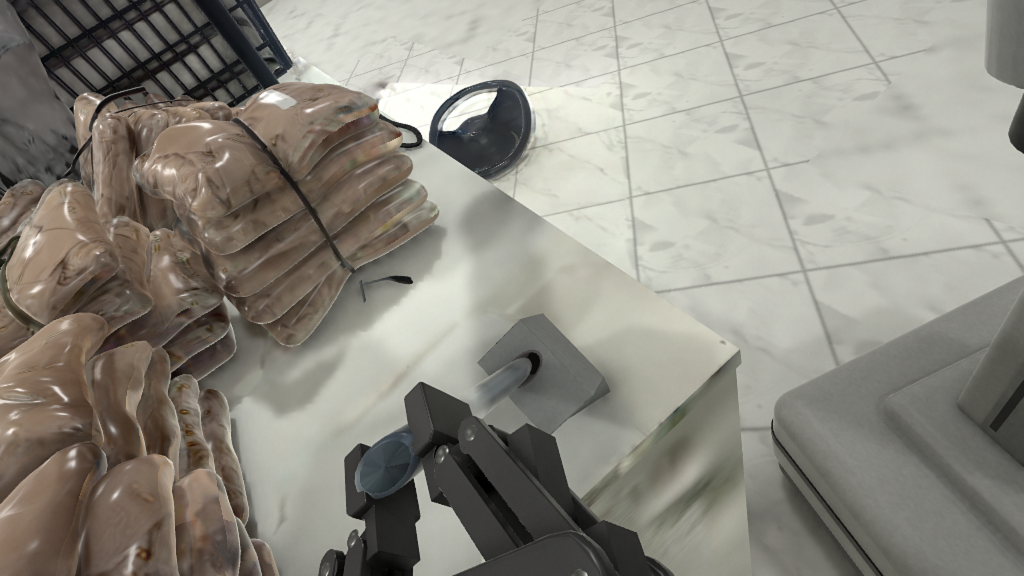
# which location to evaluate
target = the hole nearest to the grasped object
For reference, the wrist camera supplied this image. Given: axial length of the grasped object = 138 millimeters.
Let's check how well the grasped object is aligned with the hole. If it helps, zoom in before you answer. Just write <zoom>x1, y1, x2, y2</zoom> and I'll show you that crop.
<zoom>470, 330, 570, 430</zoom>
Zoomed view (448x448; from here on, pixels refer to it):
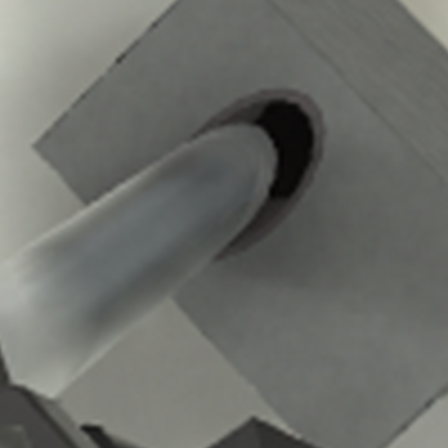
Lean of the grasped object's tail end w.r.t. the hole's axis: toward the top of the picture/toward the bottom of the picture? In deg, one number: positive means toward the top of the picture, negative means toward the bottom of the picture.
-1
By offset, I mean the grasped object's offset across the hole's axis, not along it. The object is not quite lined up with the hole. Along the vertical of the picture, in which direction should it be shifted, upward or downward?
Upward
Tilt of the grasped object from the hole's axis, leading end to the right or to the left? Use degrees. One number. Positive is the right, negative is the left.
-1
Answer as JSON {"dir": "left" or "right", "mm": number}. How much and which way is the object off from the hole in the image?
{"dir": "left", "mm": 2.9}
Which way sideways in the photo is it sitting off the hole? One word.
left
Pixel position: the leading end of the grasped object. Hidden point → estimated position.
[208, 193]
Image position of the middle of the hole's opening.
[240, 175]
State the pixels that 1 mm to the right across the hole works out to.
8.6
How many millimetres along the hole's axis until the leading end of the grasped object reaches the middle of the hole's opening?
3.3 mm
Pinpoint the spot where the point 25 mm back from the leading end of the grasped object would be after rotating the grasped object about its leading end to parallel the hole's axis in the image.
[146, 233]
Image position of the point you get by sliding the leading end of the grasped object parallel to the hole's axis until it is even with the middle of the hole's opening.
[215, 188]
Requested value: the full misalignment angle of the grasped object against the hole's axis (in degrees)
1
